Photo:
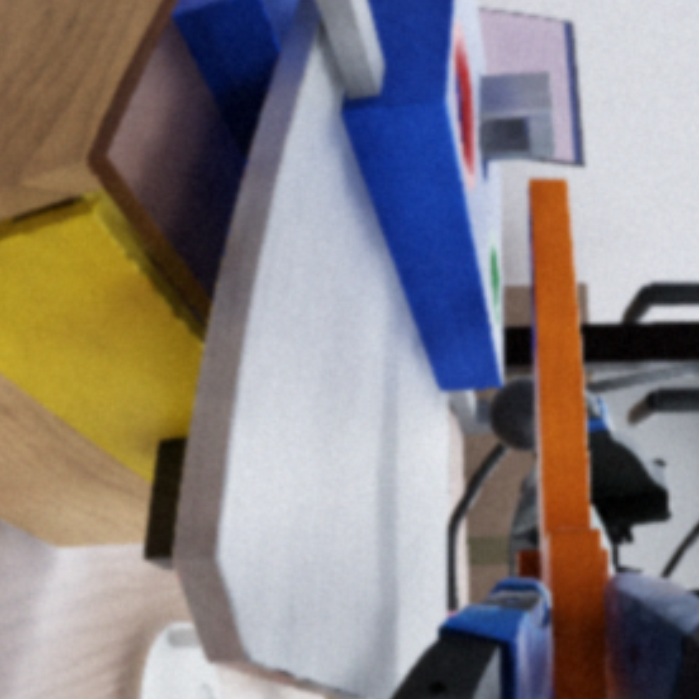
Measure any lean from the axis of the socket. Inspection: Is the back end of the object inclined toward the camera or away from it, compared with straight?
The back end is inclined 7° away from the camera.
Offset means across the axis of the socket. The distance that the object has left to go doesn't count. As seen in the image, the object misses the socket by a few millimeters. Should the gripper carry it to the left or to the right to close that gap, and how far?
To the left, 9.8 mm
